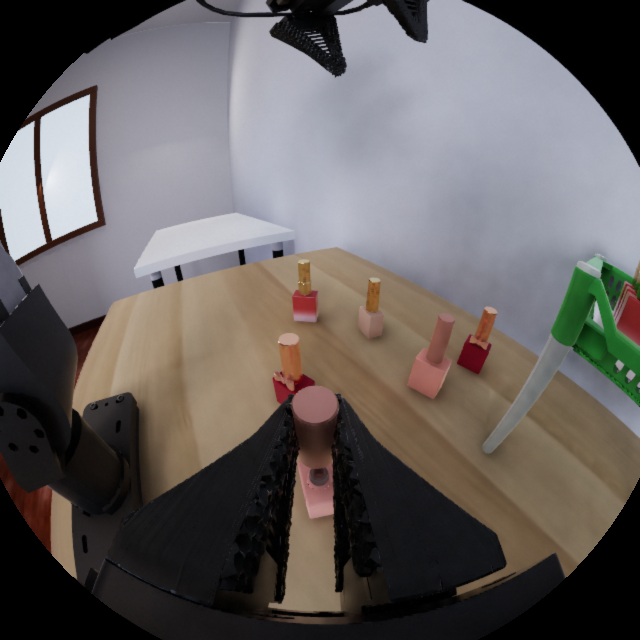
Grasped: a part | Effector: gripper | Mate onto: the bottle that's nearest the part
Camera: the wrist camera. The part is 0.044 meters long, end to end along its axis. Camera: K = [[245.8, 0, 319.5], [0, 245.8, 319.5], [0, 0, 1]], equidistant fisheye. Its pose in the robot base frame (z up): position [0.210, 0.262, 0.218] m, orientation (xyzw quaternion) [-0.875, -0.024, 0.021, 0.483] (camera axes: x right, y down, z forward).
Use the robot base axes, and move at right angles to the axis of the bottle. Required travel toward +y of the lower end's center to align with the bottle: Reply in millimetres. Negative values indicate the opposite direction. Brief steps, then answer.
Move to the right ≈ 0.8 mm, along [0.99, 0.12, 0.00]
Move further from the camera ≈ 0.3 mm, along [-0.12, 0.99, 0.00]
y: 0.8 × 0.12 + 0.3 × 0.99 = 0.4 mm
Answer: 0.4

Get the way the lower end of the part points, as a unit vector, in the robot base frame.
[-0.02, 0.11, -0.99]

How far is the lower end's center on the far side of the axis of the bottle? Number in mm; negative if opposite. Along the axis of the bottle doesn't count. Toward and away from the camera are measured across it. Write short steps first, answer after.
Lower end at (316, 451), bottle at (318, 472)
Gap along the axis ≈ 27.6 mm
Pushed straight on, it lands at (317, 473)
Its miss has a component of 0.5 px nearer to the camera
Scale that way ≈ 1.58 px/mm
Offset = 0.5 / 1.58 = 0.3 mm
Answer: -0.3

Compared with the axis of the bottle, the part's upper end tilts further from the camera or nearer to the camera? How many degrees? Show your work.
If it were straight, the part would be seen about 27° from end-on
It's seen about 21° from end-on
Its upper end leans 27 - 21 = 6° nearer to the camera, so its lower end points further from the camera
Answer: 6° nearer

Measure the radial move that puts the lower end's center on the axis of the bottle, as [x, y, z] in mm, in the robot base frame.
[0.7, 0.4, 0.0]

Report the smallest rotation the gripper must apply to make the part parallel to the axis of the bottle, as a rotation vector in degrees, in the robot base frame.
[-6, -1, 0]
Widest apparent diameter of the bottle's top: 18 px
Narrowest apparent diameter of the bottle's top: 16 px
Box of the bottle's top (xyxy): [309, 464, 328, 480]
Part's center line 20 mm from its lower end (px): (315, 434)
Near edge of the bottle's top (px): (319, 480)
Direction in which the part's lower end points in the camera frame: [0.00, 0.78, 0.62]
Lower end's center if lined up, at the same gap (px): (317, 451)
